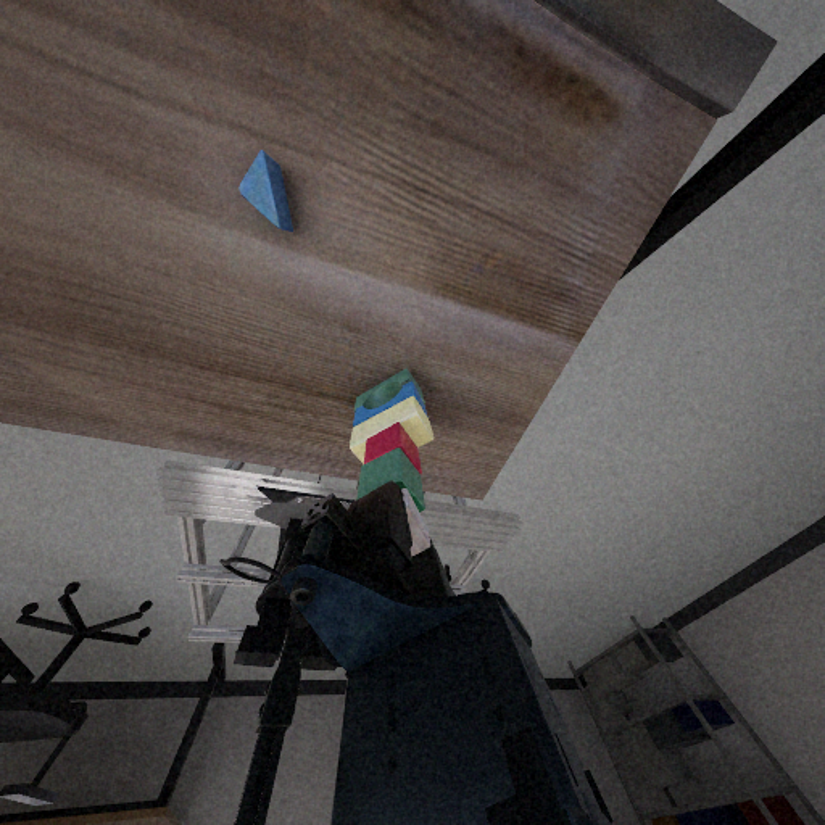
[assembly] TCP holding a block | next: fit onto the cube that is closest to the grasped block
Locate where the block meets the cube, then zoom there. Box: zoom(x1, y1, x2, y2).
zoom(320, 440, 490, 610)
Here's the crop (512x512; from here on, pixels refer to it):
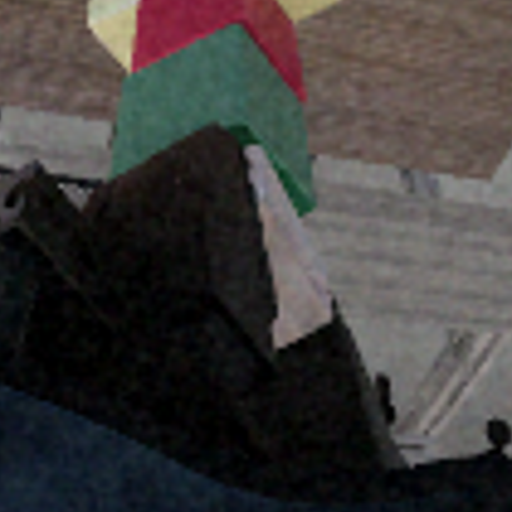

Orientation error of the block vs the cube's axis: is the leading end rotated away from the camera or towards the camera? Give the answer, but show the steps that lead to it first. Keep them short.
If it were straight, the block would be seen about 52° from end-on
It's seen about 38° from end-on
Its rear end leans 52 - 38 = 14° towards the camera, so its leading end points away from the camera
Answer: Away

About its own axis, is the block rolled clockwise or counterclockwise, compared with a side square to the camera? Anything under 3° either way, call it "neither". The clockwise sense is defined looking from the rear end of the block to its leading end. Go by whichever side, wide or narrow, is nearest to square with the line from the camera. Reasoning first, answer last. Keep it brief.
Across its leading end, its midline runs from (137, 271) to (293, 202)
Square to the camera, that would run from (128, 243) to (300, 231)
So it's rolled about 24° counterclockwise
Answer: Counterclockwise

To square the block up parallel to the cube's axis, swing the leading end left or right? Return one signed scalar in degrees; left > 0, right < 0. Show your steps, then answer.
Leading end at (215, 237)
10 mm back along its center line: (216, 276)
If it were straight, that would be at (216, 287)
The difference has a component of 0.4 px right
At about 6.02 px/mm, that's 0.4 / 6.02 = 0.1 mm
Its rear end leans asin(0.1 / 10) = 1° that way, so its leading end points left
Answer: -1
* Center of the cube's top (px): (215, 198)
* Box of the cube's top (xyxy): [102, 118, 321, 269]
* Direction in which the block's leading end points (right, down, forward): [-0.10, -0.28, 0.95]
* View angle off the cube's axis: 50°
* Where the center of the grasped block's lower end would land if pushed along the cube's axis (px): (214, 199)
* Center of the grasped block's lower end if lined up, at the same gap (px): (216, 236)
